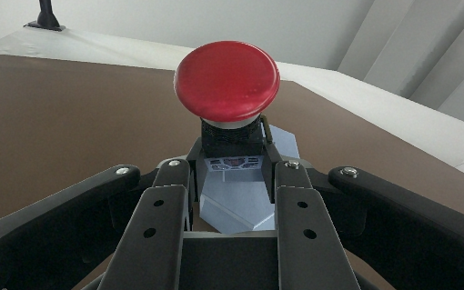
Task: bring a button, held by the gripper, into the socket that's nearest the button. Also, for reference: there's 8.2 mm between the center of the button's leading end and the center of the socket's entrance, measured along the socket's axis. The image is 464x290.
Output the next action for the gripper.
Roll the button 2.2° clockwise, as seen from its rear end. Move the button 11.1 mm right. Then push it straight in.
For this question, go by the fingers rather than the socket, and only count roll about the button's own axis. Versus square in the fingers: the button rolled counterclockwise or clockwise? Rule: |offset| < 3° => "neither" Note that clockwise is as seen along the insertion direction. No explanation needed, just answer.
neither
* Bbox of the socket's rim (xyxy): [221, 141, 282, 182]
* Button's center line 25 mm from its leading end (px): (231, 138)
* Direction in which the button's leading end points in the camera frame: [0.09, 0.56, 0.82]
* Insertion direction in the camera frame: [0.08, 0.58, 0.81]
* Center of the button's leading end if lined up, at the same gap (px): (250, 156)
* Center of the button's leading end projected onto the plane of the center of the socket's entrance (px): (234, 159)
